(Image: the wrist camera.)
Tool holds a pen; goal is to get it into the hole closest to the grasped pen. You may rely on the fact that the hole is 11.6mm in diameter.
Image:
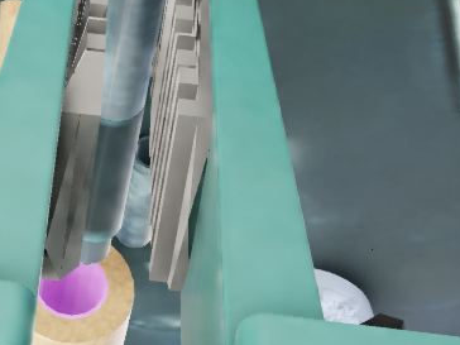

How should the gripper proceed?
Shift the pen 2 mm to the left. Then slide it straight in.
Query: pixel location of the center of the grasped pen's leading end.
x=86, y=263
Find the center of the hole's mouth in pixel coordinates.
x=70, y=284
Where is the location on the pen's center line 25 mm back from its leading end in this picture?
x=101, y=177
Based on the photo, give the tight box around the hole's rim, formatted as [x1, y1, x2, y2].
[36, 254, 104, 315]
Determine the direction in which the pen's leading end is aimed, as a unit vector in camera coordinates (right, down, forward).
[-0.10, 0.72, 0.68]
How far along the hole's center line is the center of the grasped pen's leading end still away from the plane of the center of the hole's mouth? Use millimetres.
6 mm
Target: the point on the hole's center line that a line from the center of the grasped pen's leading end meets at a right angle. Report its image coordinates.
x=74, y=264
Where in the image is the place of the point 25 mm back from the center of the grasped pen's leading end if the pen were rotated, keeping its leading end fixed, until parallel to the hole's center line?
x=103, y=173
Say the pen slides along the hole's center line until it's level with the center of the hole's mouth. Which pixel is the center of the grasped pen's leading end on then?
x=83, y=283
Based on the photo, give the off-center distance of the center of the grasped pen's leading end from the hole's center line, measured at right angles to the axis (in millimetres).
2 mm
